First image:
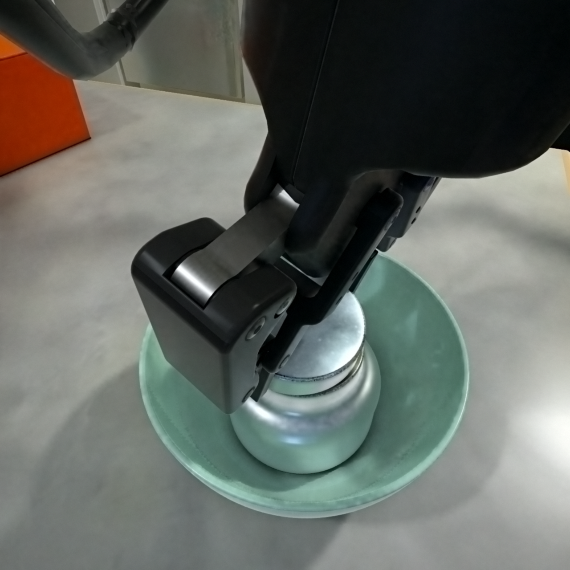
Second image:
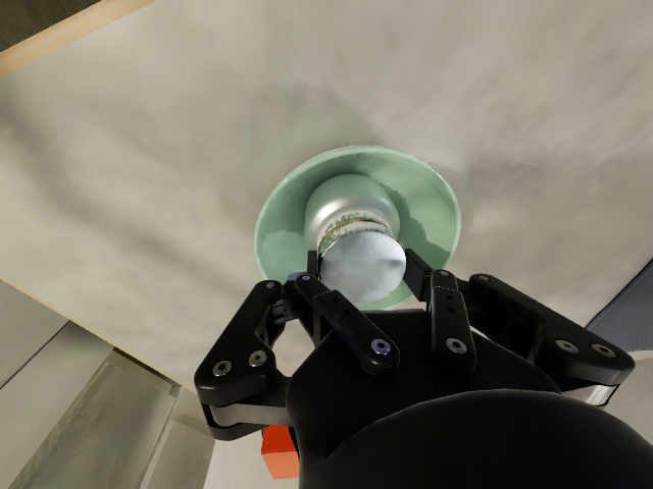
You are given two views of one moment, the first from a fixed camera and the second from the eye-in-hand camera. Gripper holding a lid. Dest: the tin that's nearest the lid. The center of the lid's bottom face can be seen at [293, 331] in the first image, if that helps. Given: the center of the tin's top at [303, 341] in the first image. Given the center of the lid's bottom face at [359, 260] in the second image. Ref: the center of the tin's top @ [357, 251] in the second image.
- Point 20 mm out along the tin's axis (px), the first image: [304, 314]
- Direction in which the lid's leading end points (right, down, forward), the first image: [-0.12, 0.62, 0.77]
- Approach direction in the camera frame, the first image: [0.01, 0.69, 0.72]
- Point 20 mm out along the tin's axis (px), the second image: [362, 268]
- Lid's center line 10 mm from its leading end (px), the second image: [362, 267]
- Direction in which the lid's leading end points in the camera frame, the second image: [-0.05, -0.45, 0.89]
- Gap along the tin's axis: 5.5 mm
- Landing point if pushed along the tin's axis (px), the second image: [358, 256]
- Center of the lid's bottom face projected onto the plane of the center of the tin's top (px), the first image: [293, 338]
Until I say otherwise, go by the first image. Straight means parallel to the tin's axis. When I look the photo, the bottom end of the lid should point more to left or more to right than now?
right
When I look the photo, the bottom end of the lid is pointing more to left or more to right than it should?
left
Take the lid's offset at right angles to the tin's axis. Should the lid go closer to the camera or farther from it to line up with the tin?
Closer
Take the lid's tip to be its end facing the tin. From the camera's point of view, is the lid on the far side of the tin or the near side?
The far side
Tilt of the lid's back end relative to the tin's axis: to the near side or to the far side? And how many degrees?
Near side, 5°
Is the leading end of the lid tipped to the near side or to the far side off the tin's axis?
Far side
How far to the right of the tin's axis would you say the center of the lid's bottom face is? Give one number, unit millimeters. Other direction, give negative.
-4.7
